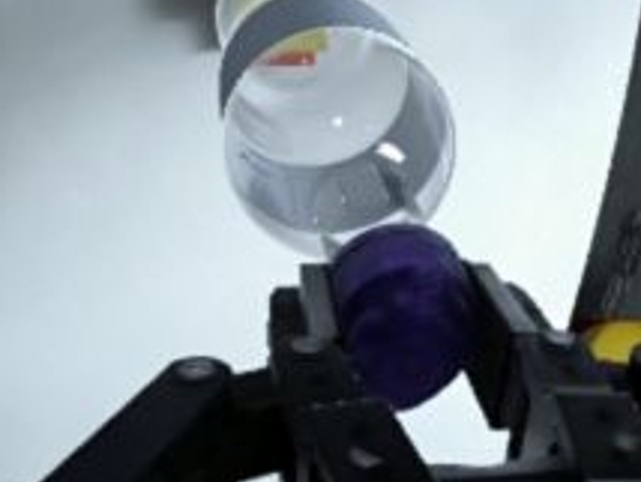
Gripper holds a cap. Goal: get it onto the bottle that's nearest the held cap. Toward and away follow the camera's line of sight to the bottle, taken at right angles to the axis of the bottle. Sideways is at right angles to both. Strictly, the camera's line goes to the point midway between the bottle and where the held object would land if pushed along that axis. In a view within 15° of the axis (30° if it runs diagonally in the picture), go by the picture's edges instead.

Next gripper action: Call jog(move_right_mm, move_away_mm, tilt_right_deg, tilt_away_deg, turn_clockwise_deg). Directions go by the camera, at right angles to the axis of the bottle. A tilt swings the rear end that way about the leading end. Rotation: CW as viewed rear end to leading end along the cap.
jog(-0.9, -0.2, 3, 1, 0)
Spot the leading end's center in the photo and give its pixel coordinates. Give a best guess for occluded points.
(394, 283)
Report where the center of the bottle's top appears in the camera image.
(377, 247)
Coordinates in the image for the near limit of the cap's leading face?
(373, 226)
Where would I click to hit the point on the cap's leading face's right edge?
(462, 261)
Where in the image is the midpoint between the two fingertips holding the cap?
(392, 302)
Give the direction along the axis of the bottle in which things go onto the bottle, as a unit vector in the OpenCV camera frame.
[-0.07, -0.55, 0.83]
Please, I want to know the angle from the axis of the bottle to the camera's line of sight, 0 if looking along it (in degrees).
34.9°
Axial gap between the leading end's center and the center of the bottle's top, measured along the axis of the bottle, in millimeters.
15 mm
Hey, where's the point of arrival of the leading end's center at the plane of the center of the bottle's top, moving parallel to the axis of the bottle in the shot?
(380, 247)
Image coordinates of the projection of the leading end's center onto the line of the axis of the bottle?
(390, 284)
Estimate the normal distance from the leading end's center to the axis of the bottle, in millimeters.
1 mm
